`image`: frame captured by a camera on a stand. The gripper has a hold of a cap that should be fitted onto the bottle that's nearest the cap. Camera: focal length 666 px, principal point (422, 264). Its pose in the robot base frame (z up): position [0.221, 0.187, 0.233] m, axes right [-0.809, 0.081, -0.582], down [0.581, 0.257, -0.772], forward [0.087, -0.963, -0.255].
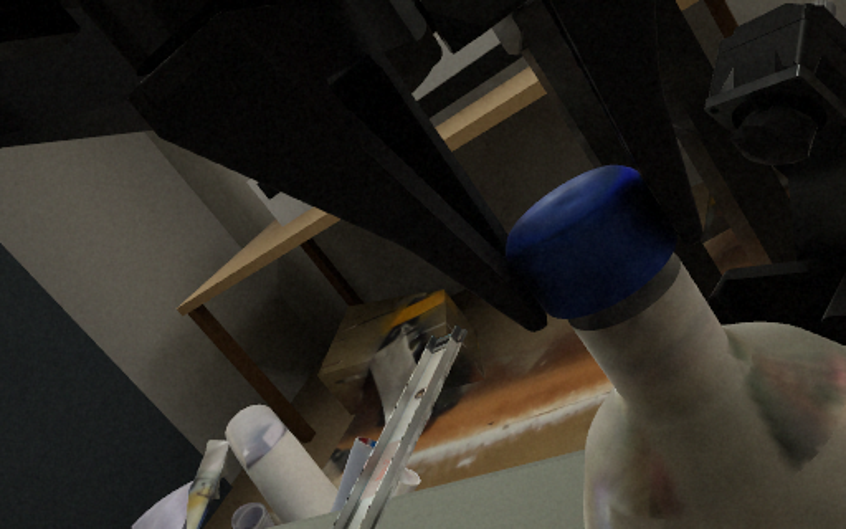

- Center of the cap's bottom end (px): (606, 268)
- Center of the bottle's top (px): (621, 288)
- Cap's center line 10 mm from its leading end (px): (578, 228)
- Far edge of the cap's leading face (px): (590, 244)
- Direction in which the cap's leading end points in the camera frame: [0.60, 0.76, 0.27]
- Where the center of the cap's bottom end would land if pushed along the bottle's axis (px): (622, 292)
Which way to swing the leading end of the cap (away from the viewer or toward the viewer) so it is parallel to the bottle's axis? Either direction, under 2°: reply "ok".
ok
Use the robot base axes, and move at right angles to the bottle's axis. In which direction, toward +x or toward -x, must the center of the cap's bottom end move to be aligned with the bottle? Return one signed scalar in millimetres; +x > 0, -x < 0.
-0.4
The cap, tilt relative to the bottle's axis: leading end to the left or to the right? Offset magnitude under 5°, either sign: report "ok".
ok
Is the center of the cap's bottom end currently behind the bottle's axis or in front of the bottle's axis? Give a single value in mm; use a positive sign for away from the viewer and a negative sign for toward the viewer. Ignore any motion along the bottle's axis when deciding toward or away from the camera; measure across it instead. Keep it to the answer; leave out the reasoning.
-1.7
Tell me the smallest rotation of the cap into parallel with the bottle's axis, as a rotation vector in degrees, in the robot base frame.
[1, -1, 0]
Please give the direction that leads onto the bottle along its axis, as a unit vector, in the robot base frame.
[0.00, 0.00, -1.00]
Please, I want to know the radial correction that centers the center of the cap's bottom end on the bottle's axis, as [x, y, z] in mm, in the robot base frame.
[-0.4, -1.6, 0.0]
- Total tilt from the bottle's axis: 1°
